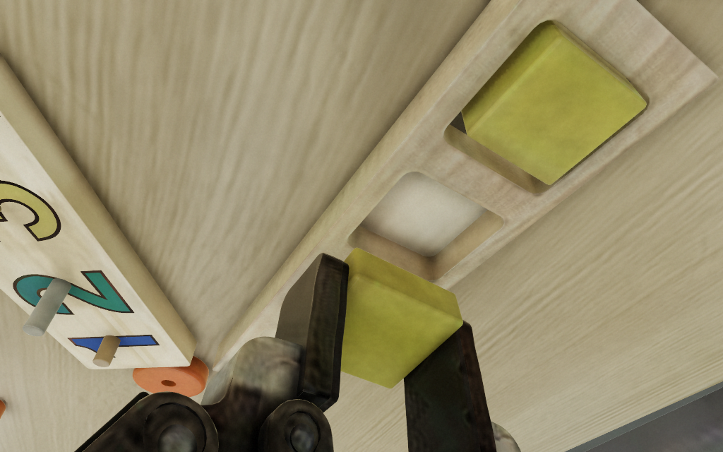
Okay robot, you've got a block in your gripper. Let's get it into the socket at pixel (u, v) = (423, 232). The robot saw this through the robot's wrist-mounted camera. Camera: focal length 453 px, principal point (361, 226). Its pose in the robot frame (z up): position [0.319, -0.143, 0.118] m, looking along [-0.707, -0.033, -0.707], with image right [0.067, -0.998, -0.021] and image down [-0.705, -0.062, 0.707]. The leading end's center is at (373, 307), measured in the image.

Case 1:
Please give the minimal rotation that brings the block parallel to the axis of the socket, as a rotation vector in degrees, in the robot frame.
[-3, -9, 0]
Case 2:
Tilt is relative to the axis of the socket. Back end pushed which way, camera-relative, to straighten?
Away from the camera.
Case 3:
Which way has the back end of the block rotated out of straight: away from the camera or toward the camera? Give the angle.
Toward the camera, 8.4°
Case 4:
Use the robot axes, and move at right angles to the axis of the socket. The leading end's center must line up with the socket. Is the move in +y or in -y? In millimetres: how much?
-y, 17 mm
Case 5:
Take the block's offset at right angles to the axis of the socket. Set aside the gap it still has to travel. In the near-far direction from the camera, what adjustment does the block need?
Move it farther from the camera.
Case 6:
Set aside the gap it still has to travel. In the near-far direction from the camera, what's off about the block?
It's too near the camera.
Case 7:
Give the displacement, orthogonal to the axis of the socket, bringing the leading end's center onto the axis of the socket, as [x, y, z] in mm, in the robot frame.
[-5.4, -16.9, 0.0]
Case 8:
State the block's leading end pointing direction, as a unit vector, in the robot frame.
[-0.16, 0.04, -0.99]
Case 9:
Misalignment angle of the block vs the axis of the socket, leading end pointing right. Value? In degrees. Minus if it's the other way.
-4.0
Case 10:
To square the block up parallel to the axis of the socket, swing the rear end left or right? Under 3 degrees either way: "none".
left
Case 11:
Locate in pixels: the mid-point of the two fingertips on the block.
(378, 304)
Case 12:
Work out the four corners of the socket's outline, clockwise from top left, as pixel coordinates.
(410, 167), (510, 221), (433, 283), (342, 243)
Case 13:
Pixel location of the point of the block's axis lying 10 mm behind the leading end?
(375, 337)
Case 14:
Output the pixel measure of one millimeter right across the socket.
3.1
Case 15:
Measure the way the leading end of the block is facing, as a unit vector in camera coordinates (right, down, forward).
[-0.03, -0.59, 0.81]
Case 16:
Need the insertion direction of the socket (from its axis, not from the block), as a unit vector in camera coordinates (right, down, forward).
[0.02, -0.71, 0.71]
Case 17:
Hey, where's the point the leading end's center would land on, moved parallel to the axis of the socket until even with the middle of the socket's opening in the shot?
(373, 217)
